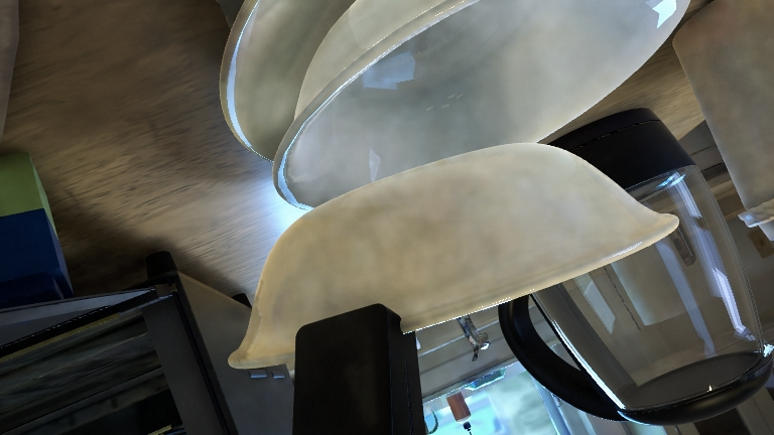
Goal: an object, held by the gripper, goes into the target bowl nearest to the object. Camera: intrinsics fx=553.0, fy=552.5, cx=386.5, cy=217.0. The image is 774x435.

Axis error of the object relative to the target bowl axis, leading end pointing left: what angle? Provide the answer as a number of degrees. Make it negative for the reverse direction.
-7

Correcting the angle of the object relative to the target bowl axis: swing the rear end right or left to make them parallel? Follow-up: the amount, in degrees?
Right, 7°

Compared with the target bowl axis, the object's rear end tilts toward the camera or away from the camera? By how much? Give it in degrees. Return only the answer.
Away, 9°

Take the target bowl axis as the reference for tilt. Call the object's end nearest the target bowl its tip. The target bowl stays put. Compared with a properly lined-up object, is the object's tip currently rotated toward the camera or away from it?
The tip is rotated 9° toward the camera.
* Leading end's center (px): (410, 184)
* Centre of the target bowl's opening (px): (478, 115)
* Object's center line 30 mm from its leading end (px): (440, 273)
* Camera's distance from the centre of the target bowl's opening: 18.4 cm
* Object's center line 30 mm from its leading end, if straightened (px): (449, 269)
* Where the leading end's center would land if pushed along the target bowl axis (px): (396, 153)
